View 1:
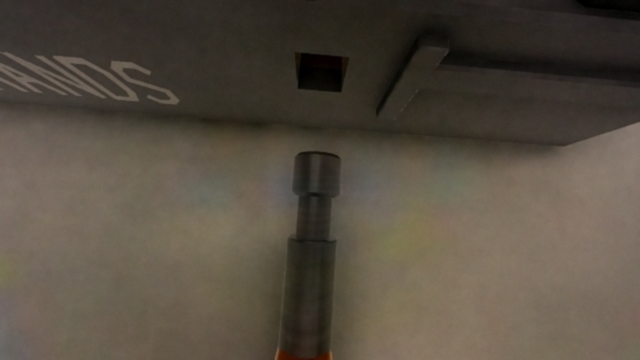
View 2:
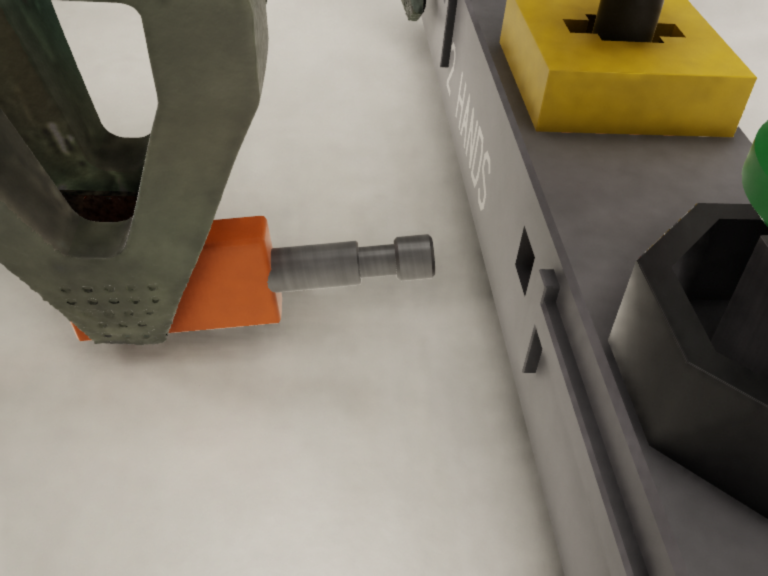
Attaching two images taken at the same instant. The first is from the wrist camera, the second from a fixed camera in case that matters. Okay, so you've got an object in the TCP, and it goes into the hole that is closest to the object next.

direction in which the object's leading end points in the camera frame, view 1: [0.07, -0.99, 0.10]
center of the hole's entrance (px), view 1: (320, 74)
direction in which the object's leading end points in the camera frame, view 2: [1.00, -0.09, 0.00]
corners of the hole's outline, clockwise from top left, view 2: (524, 224), (535, 257), (525, 297), (515, 264)
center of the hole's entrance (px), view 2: (524, 261)

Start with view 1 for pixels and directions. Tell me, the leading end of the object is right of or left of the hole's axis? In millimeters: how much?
right, 0.6 mm

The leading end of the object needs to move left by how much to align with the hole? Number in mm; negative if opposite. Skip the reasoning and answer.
0.6

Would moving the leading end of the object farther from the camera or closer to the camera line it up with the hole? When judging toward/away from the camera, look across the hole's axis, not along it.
farther

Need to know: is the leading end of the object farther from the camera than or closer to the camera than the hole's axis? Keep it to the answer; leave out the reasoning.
closer
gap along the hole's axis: 17.1 mm
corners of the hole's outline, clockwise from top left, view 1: (294, 52), (349, 57), (341, 92), (297, 88)
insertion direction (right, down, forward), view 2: [1.00, 0.00, 0.09]
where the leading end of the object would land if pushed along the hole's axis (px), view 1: (324, 68)
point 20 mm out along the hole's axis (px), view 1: (313, 174)
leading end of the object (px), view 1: (318, 156)
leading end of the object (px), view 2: (433, 255)

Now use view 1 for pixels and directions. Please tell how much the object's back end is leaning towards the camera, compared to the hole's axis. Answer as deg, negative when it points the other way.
-7
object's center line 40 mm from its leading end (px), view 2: (210, 276)
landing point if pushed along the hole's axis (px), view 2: (526, 256)
